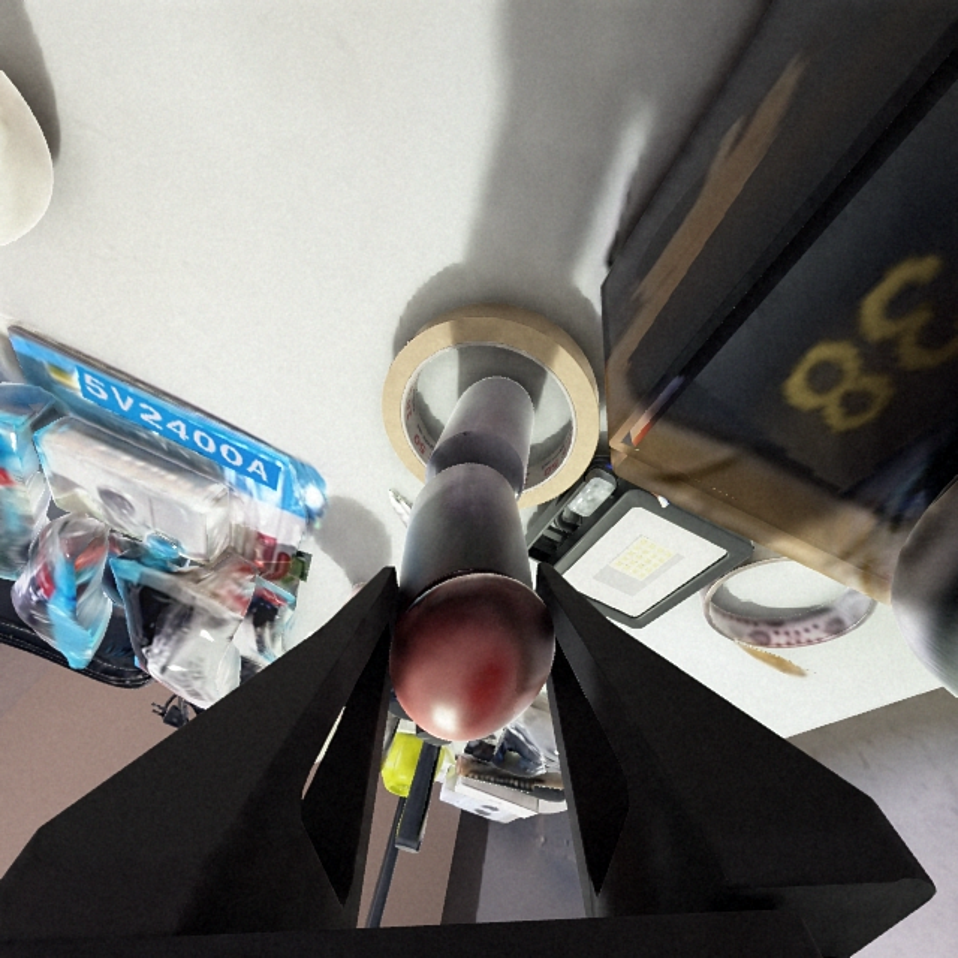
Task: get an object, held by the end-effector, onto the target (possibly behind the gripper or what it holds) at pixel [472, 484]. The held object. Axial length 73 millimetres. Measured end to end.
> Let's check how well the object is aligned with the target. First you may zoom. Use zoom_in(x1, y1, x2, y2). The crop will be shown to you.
zoom_in(220, 350, 650, 780)
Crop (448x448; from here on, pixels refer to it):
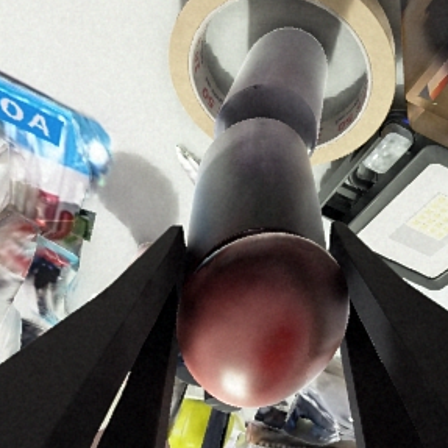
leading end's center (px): [253, 182]
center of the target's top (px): [263, 140]
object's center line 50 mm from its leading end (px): [255, 278]
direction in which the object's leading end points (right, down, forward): [-0.05, -0.37, 0.93]
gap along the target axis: 17.4 mm
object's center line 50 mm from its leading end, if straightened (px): [211, 313]
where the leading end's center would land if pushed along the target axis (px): [263, 150]

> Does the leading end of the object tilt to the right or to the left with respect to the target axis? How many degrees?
left, 9°

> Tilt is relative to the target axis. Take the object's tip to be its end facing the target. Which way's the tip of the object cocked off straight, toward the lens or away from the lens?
Away

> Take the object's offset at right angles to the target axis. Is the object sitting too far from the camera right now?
Yes

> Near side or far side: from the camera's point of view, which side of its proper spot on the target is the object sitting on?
Far side
